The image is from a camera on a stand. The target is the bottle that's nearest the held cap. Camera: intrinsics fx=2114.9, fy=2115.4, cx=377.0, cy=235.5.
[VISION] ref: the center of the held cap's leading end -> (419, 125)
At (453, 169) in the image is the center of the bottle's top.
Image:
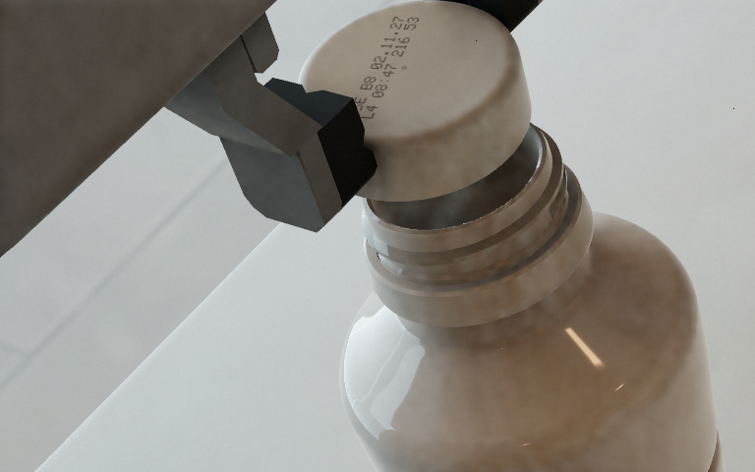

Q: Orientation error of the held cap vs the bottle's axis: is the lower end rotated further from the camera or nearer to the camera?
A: further
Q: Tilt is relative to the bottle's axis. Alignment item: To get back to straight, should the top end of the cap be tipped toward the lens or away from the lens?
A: The top end should be tipped 7° away from the lens.
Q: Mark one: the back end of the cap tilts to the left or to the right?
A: right
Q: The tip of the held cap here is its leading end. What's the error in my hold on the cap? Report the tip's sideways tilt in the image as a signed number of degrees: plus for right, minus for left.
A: -5°
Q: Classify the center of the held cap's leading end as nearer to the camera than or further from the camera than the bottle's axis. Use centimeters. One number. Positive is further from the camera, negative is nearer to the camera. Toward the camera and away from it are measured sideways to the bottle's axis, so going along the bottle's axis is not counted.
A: 0.7
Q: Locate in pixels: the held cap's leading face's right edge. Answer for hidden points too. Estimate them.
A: (528, 93)
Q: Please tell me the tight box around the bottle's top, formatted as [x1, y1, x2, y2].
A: [360, 109, 548, 234]
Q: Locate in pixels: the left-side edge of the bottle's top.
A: (360, 204)
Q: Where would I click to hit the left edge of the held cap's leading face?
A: (311, 157)
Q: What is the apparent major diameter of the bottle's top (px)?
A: 197 px
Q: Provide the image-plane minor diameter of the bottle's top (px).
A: 113 px
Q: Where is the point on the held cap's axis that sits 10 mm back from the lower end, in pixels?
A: (408, 80)
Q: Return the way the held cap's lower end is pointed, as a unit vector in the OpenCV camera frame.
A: [0.20, 0.71, 0.68]
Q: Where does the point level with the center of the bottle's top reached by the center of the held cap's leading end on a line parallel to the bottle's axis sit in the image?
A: (430, 152)
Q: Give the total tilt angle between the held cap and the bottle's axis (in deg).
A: 8°
